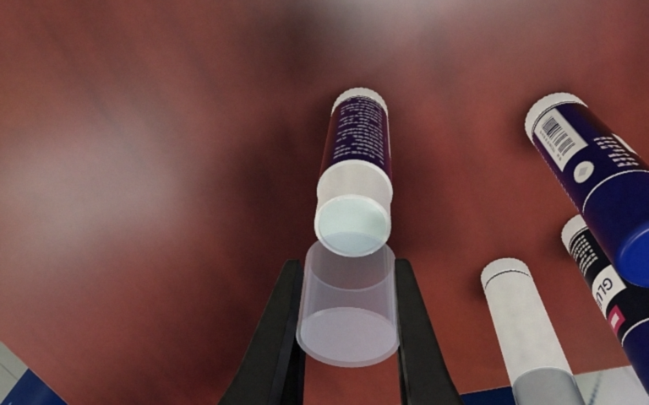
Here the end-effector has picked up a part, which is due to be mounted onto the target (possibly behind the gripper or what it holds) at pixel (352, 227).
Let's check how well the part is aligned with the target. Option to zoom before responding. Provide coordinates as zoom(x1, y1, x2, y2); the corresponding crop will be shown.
zoom(240, 140, 460, 360)
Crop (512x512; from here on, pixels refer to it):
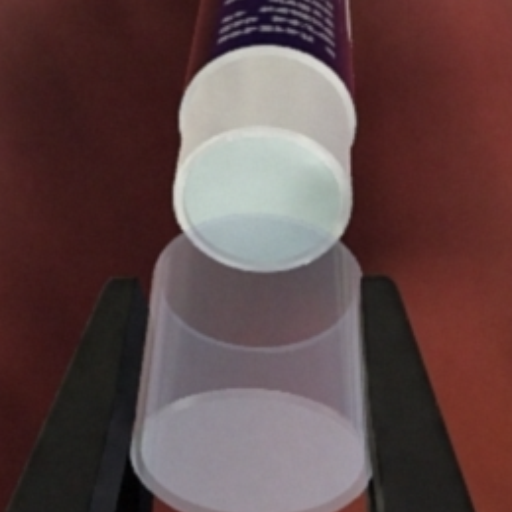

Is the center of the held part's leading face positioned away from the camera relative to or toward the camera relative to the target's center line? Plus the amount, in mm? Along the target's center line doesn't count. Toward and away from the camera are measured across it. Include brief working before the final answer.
Leading end at (257, 286), target at (261, 204)
Gap along the axis ≈ 10.5 mm
Pushed straight on, it lands at (260, 233)
Its miss has a component of 29.4 px away from the camera
Scale that way ≈ 6.38 px/mm
Offset = 29.4 / 6.38 = 4.6 mm
Answer: away, 4.6 mm

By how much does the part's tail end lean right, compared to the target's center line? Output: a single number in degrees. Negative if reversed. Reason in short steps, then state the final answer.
Leading end at (257, 286)
20 mm back along its center line: (252, 428)
If it were straight, that would be at (249, 409)
The difference has a component of 4.5 px right
At about 9.55 px/mm, that's 4.5 / 9.55 = 0.5 mm
Its tail end leans asin(0.5 / 20) = 1° that way, so its leading end points left
Answer: 1

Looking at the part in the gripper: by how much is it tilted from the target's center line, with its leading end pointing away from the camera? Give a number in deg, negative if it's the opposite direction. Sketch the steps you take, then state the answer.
Leading end at (257, 286)
20 mm back along its center line: (252, 428)
If it were straight, that would be at (249, 409)
The difference has a component of 20.4 px away from the camera
At about 6.74 px/mm, that's 20.4 / 6.74 = 3.0 mm
Its tail end leans asin(3.0 / 20) = 9° that way, so its leading end points toward the camera
Answer: -9

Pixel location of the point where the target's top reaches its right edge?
(352, 210)

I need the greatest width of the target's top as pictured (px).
179 px

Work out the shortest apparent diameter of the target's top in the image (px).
145 px

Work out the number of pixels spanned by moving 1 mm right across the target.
8.0

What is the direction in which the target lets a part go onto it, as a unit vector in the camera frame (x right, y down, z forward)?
[0.09, -0.53, 0.84]

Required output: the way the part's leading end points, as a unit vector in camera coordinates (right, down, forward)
[0.07, -0.66, 0.75]
